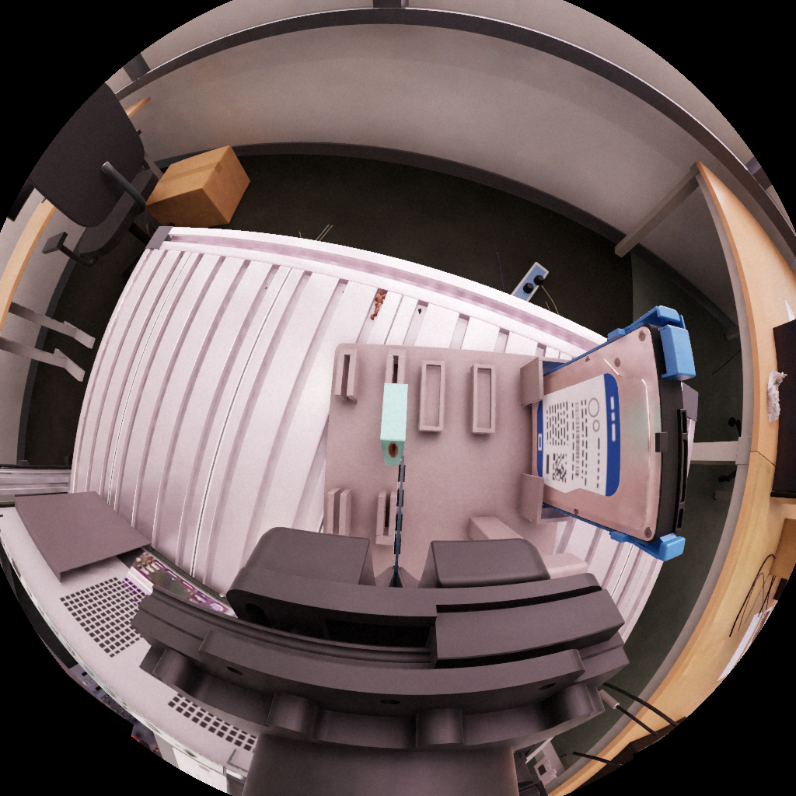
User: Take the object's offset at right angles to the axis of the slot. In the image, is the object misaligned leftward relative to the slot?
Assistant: No

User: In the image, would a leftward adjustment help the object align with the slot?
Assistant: Yes

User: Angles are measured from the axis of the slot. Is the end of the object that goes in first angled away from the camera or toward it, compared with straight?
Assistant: toward
